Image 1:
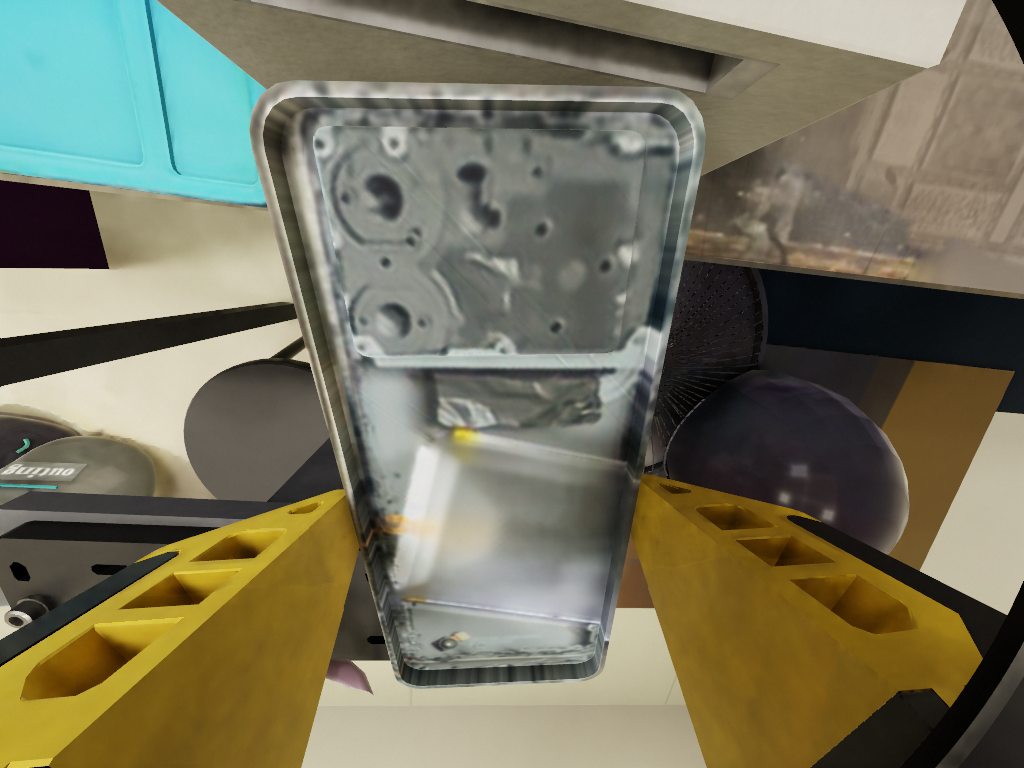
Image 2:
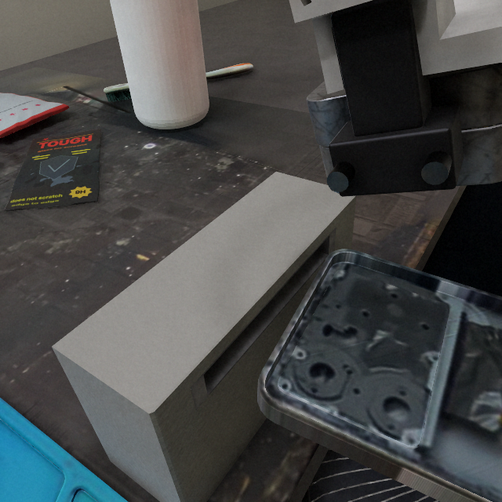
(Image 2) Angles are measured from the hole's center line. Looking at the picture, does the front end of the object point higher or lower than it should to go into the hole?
lower
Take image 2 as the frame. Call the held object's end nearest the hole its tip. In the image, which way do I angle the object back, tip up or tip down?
Tip up
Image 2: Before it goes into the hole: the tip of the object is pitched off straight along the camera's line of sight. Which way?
Toward the lens
